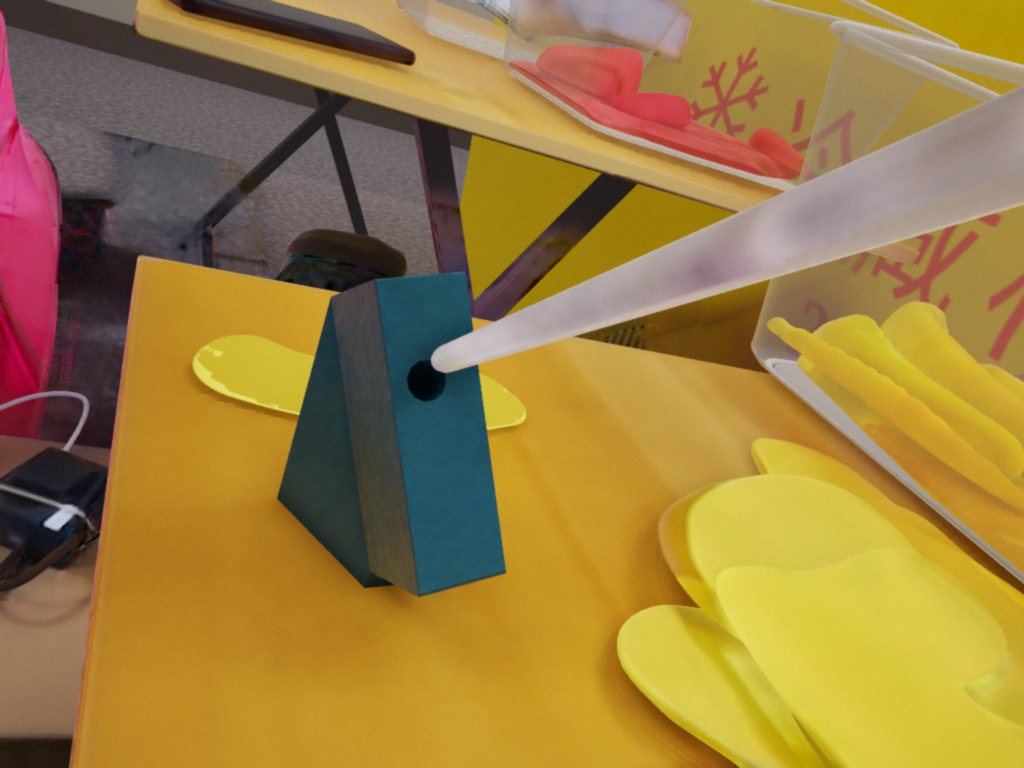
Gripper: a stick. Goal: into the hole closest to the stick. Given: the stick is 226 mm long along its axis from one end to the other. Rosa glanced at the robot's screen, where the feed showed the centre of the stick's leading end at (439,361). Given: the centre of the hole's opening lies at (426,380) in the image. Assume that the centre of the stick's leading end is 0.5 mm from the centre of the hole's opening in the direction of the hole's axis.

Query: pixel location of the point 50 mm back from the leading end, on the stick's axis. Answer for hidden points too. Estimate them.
(574,311)
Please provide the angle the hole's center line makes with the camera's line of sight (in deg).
22 deg
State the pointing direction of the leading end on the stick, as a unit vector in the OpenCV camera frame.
[-0.42, 0.10, 0.90]
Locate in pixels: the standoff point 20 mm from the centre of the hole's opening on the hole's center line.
(474,377)
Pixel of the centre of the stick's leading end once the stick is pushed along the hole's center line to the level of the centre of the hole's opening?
(438,361)
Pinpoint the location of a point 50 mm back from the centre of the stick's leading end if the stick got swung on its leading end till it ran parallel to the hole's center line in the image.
(592,343)
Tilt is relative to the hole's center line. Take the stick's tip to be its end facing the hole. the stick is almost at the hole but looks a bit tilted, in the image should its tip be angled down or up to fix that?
its tip should be angled up.
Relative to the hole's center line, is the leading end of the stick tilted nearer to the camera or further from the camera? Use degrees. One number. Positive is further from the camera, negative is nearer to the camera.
2
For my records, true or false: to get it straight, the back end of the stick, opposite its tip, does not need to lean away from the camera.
False
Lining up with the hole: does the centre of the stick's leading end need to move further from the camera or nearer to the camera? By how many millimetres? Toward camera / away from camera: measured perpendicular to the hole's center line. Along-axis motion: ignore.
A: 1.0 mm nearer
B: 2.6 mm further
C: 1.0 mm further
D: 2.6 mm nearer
D
